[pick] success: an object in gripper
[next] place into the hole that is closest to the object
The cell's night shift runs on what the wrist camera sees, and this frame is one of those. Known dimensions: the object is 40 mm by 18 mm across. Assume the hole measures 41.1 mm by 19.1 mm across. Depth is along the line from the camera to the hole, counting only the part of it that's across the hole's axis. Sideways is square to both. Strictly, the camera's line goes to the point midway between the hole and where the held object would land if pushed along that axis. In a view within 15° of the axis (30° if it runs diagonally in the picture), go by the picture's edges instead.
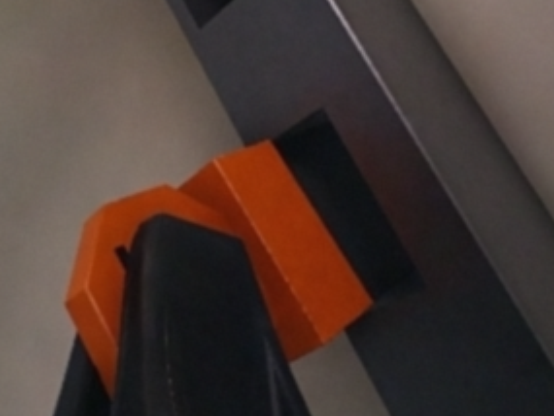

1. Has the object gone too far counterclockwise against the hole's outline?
Yes
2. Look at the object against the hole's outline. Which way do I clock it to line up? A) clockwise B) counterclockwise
A
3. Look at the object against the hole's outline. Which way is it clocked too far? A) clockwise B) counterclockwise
B
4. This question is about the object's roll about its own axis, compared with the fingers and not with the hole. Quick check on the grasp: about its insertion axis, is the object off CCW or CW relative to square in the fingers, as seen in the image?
CCW
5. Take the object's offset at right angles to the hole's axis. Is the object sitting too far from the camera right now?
Yes
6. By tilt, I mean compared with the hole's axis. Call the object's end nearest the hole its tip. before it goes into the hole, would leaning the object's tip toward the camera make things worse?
no
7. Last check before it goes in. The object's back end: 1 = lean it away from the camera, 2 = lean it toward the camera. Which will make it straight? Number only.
1
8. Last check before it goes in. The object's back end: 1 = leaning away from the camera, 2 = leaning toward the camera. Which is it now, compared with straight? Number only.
2
